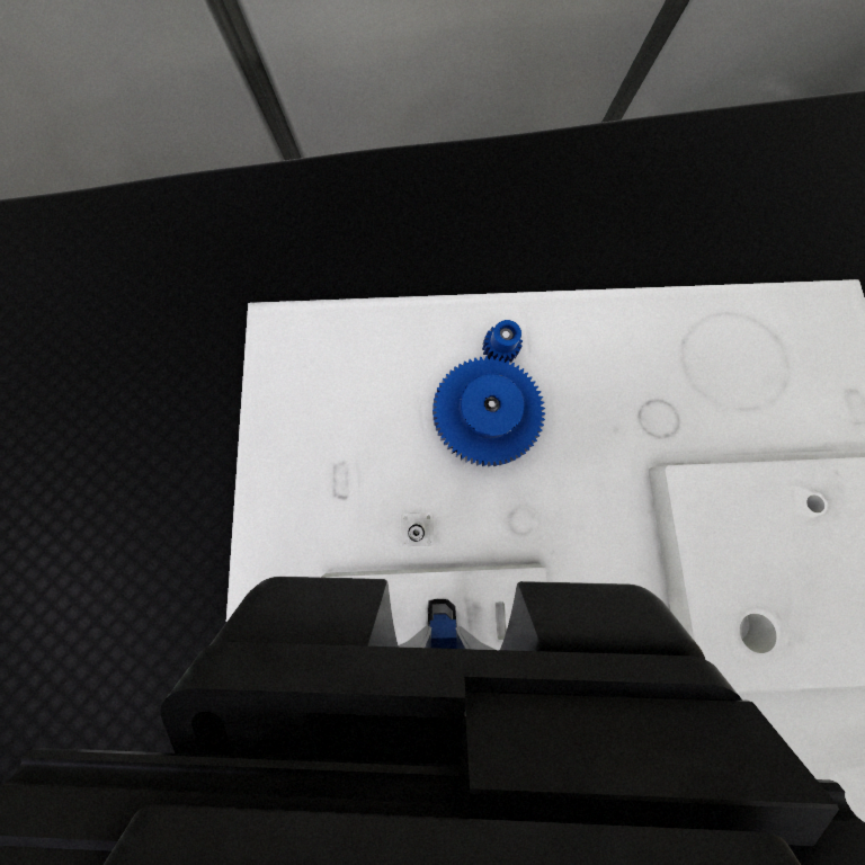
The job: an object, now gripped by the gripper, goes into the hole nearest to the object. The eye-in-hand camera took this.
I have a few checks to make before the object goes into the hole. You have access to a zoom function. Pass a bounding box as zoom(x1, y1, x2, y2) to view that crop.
zoom(390, 580, 510, 700)
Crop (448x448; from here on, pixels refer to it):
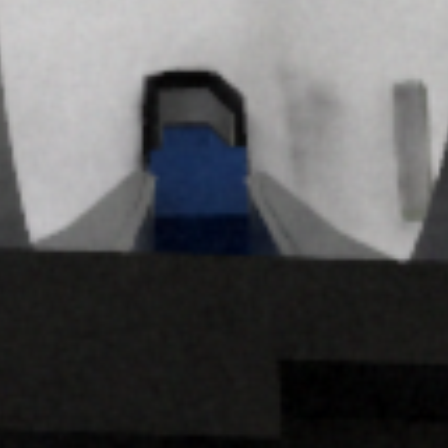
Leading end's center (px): (199, 193)
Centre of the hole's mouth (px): (197, 163)
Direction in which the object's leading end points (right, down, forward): [0.03, 0.08, 1.00]
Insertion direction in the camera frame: [0.00, 0.18, 0.98]
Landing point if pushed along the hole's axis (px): (198, 179)

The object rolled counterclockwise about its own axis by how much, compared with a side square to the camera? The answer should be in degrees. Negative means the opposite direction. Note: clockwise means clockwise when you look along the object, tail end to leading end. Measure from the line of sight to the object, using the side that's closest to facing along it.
0.9

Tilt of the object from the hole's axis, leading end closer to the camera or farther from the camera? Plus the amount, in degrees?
Closer, 5.6°

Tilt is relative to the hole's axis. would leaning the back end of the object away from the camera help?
no

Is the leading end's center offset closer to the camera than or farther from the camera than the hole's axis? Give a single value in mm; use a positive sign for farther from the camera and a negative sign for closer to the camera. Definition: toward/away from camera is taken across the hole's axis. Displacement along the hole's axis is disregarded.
2

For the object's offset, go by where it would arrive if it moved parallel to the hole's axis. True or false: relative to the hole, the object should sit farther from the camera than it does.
False

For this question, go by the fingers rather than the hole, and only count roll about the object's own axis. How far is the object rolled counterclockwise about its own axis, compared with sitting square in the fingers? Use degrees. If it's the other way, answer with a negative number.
2.3
